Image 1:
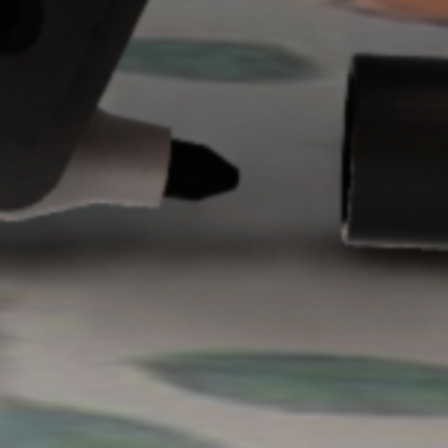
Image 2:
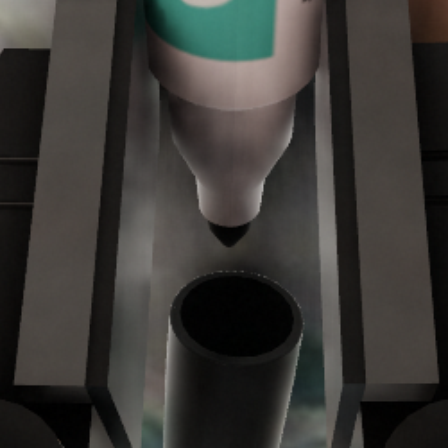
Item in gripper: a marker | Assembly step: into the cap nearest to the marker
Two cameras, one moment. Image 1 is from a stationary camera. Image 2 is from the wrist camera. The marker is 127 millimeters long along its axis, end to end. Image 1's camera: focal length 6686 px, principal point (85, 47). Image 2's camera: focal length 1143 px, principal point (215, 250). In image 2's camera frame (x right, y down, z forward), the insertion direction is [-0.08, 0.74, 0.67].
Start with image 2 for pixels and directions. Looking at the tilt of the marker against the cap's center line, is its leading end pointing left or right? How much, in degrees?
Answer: right, 3.3°

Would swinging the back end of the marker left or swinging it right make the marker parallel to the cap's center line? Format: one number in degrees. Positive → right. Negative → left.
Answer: +3.3
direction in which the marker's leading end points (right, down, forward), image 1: [0.98, 0.16, 0.11]
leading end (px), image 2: (228, 241)
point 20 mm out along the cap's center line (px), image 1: (96, 138)
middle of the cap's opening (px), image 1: (347, 149)

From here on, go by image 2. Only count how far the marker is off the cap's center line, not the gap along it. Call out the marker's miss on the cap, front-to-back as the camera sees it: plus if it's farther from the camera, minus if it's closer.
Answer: +2 mm

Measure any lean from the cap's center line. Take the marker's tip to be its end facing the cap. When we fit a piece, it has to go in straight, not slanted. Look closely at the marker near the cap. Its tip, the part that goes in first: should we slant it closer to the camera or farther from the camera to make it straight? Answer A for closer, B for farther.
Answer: A

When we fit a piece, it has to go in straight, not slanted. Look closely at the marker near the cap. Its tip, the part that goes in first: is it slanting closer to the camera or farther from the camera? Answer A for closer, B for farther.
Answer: B
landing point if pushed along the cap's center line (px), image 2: (222, 298)
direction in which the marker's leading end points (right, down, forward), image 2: [-0.01, 0.65, 0.76]
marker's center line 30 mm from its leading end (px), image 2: (233, 21)
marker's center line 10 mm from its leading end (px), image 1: (113, 159)
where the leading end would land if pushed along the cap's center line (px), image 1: (347, 183)
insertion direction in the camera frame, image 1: [1.00, 0.04, 0.02]

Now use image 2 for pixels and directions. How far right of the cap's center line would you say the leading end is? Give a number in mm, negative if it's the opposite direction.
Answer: -2
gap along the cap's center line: 9 mm
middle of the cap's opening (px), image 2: (237, 315)
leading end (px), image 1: (237, 179)

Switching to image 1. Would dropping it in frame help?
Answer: No

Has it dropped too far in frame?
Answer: Yes
